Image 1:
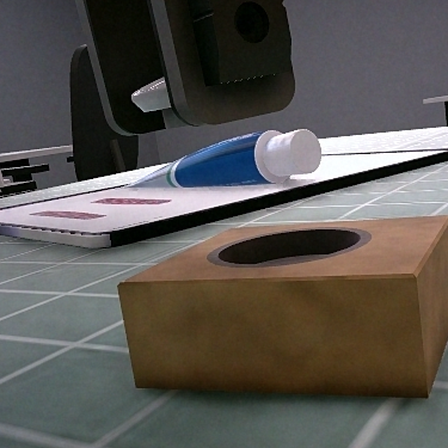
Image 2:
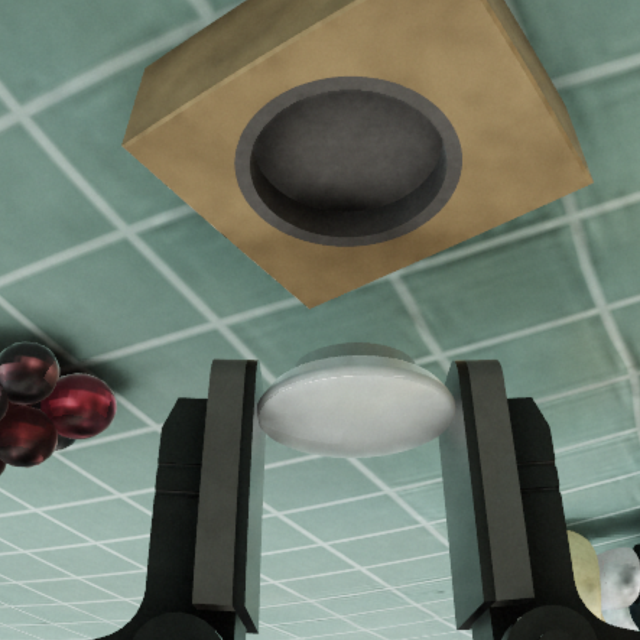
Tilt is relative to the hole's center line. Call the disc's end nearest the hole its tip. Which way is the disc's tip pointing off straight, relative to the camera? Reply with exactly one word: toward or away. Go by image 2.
toward
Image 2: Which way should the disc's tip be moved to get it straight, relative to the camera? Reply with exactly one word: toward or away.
away
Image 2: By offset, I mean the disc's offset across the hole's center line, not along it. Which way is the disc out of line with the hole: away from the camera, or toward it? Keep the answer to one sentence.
It is out of line away from the camera.
